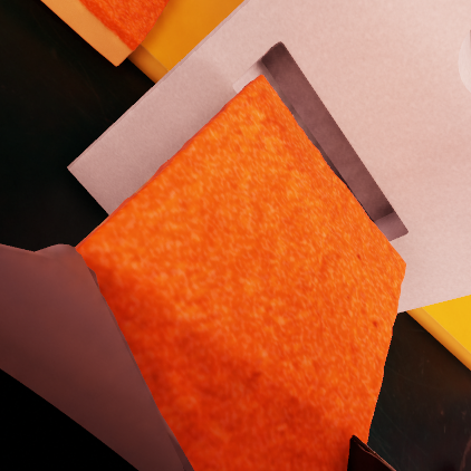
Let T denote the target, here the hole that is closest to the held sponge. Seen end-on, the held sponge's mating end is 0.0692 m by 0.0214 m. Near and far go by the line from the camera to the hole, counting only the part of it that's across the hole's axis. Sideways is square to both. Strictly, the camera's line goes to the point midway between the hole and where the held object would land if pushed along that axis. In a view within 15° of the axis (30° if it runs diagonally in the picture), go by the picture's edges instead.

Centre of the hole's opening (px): [322, 160]
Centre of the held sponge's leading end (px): [313, 193]
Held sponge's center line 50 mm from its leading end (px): [257, 294]
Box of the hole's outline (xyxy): [228, 40, 411, 255]
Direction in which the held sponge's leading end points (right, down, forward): [0.34, -0.59, 0.73]
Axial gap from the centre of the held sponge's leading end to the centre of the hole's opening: 15.9 mm
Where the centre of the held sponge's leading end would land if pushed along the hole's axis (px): [331, 165]
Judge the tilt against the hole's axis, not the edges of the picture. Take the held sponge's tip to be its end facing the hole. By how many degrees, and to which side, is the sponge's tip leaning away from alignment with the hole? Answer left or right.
2 degrees, left
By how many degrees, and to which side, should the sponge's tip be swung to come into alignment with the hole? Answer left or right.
2 degrees, right
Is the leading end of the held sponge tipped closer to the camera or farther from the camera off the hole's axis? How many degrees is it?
Farther, 9 degrees
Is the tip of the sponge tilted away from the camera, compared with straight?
Yes
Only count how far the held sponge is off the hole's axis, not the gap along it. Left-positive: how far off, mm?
-3.4 mm
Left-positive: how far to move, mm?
3.4 mm
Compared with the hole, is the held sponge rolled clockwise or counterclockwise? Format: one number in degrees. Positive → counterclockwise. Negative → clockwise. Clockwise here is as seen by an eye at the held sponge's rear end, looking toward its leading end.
3
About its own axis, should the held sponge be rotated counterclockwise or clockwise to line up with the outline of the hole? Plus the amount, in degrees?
Clockwise, 3 degrees
